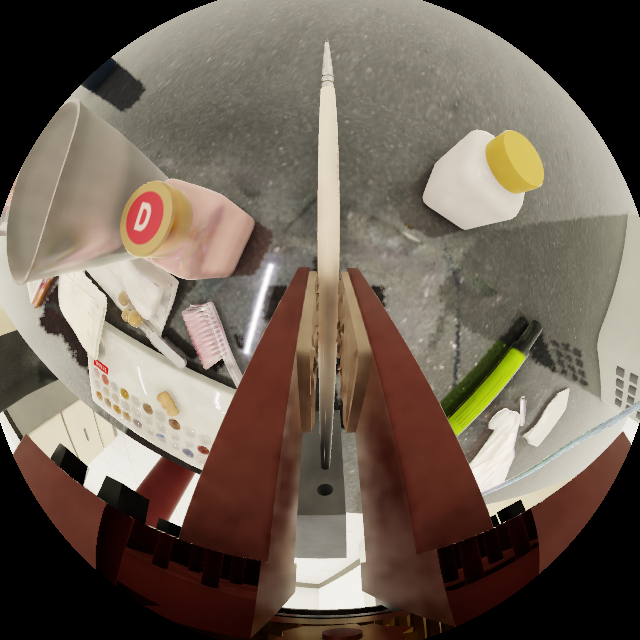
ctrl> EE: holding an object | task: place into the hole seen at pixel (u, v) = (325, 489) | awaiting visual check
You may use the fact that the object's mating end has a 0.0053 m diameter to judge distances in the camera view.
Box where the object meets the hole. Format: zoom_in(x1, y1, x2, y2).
zoom_in(270, 400, 380, 510)
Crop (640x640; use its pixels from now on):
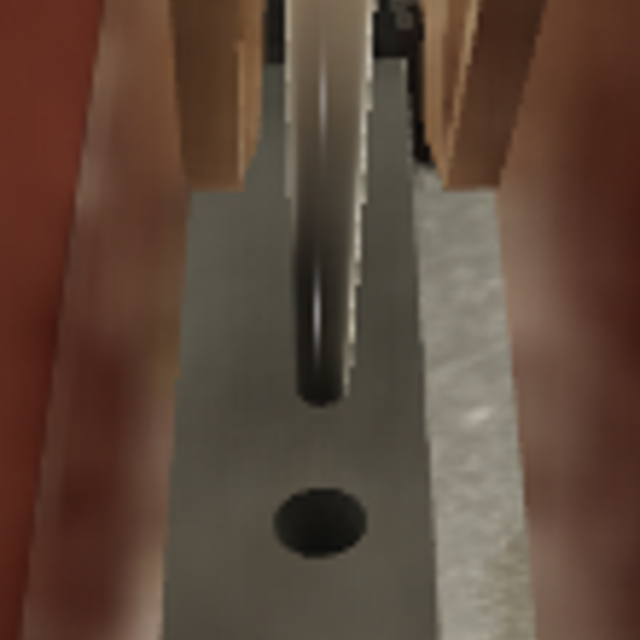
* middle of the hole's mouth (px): (320, 522)
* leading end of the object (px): (320, 396)
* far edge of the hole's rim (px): (316, 488)
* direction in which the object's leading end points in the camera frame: [0.00, 0.97, 0.25]
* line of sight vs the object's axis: 39 deg
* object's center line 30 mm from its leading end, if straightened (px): (287, 97)
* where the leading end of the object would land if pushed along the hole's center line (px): (325, 433)

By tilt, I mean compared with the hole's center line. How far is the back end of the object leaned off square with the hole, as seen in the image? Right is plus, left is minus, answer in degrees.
5°

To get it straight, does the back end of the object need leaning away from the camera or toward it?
Away from the camera

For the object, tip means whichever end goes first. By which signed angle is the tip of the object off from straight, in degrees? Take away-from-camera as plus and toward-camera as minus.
+3°

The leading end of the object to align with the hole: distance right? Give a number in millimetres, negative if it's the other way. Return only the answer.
-1.2

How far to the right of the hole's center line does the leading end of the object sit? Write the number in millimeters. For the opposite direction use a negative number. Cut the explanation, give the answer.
1.2

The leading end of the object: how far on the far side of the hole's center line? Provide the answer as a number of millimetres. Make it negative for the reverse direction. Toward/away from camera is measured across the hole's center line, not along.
9.1
